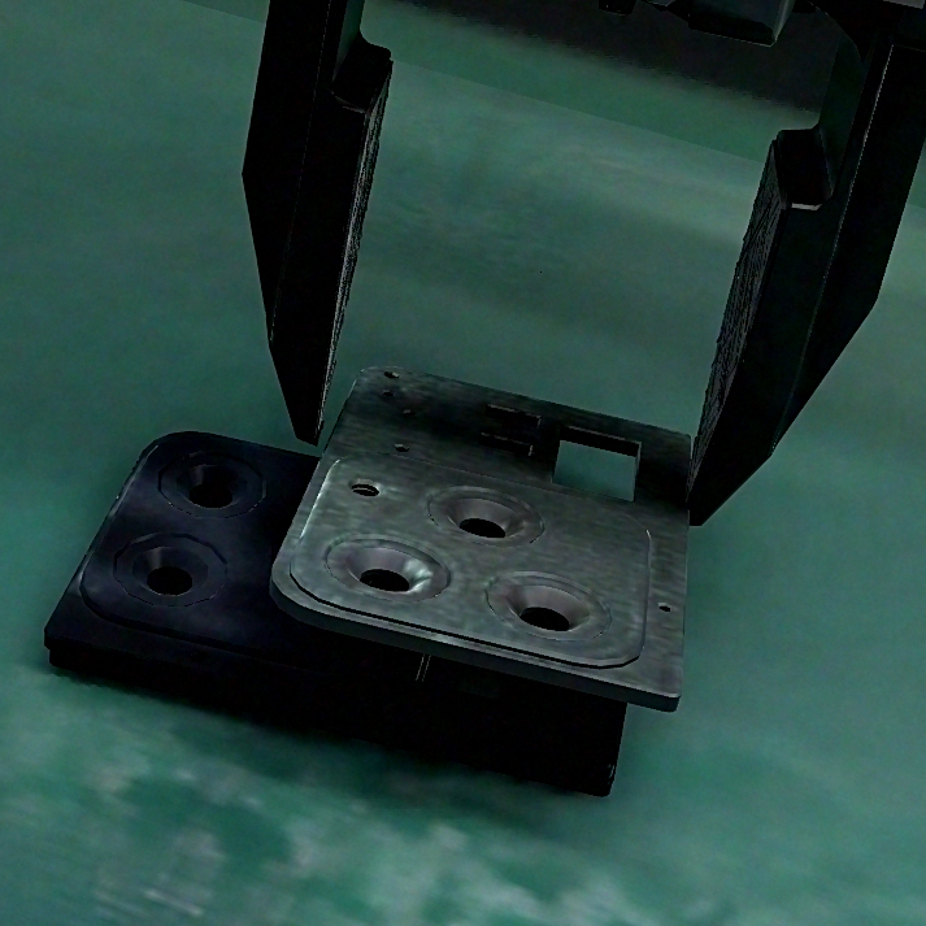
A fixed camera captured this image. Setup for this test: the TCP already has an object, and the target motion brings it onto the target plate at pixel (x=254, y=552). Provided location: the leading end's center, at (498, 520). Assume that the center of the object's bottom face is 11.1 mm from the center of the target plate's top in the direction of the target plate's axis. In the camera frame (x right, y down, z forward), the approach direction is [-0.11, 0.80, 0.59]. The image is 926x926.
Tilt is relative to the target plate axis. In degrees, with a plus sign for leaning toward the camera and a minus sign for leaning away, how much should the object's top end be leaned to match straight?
+10°
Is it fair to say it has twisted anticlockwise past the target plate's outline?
Yes
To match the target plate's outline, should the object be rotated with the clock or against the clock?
with
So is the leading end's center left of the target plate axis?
no
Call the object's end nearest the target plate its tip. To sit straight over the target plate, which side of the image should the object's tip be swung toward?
Right
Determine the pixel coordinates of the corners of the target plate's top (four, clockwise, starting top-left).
(156, 420), (444, 485), (370, 706), (39, 627)
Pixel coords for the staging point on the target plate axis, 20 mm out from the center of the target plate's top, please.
(266, 433)
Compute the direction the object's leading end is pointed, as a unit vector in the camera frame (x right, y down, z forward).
[-0.18, 0.88, 0.44]
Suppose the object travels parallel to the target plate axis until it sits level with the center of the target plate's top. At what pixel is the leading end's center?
(486, 584)
